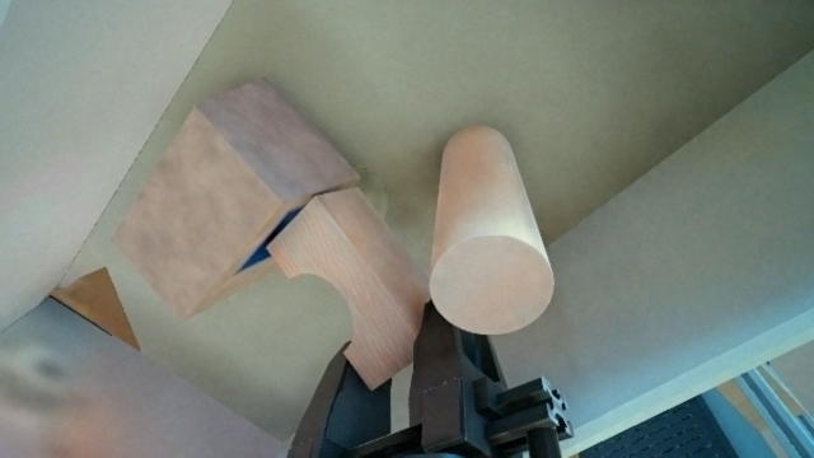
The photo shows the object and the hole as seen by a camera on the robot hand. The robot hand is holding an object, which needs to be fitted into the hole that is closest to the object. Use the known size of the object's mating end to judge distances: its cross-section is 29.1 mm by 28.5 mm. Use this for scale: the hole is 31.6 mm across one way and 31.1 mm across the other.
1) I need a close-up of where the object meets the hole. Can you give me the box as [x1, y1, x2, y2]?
[180, 130, 470, 420]
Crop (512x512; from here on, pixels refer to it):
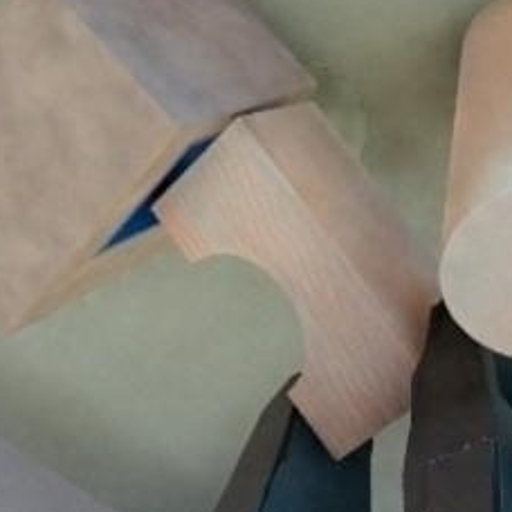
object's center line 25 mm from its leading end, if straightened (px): (316, 241)
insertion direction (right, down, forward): [-0.68, -0.74, 0.05]
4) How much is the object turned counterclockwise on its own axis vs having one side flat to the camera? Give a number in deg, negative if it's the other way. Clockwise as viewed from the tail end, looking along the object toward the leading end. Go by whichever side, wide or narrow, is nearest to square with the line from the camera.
33
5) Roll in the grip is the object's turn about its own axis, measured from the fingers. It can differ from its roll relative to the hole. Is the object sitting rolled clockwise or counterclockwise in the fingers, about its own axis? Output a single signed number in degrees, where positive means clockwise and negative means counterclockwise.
2
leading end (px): (235, 151)
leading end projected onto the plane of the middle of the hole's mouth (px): (228, 145)
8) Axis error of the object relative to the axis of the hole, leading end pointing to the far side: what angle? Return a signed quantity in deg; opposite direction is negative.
2
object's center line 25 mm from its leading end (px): (308, 247)
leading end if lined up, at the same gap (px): (197, 187)
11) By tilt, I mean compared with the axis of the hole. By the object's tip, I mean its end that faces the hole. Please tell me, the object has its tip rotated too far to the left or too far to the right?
Too far to the right.
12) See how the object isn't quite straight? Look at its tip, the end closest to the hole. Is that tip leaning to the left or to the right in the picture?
Right
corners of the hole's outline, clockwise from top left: (191, 146), (272, 117), (191, 206), (102, 250)
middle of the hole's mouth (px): (191, 180)
